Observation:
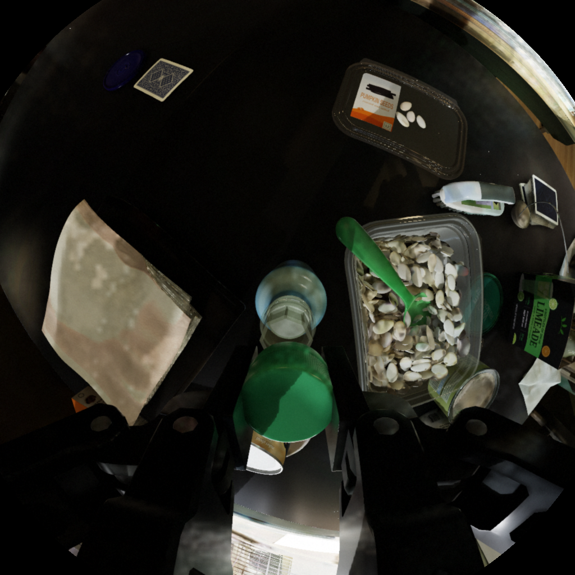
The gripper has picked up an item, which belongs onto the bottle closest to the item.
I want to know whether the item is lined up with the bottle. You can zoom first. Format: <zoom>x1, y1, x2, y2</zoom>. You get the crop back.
<zoom>210, 310, 360, 460</zoom>
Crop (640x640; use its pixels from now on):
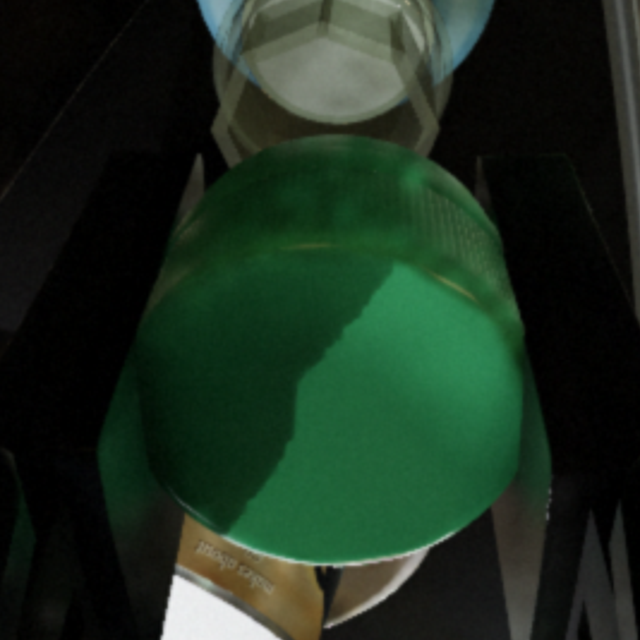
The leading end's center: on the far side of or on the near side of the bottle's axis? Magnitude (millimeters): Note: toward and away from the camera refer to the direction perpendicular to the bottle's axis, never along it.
Far side, 5 mm
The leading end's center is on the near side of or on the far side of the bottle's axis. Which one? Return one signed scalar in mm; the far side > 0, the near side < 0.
5
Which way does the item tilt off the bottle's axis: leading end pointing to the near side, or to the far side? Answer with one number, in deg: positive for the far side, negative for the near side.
5
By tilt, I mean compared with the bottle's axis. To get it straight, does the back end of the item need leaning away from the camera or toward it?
Away from the camera
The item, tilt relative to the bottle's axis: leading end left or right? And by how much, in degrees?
0°
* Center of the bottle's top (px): (324, 131)
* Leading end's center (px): (337, 289)
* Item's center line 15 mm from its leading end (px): (332, 393)
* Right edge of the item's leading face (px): (502, 300)
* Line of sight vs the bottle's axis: 22°
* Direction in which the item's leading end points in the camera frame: [0.03, -0.08, 1.00]
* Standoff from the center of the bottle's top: 19 mm
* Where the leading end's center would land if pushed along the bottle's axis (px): (345, 183)
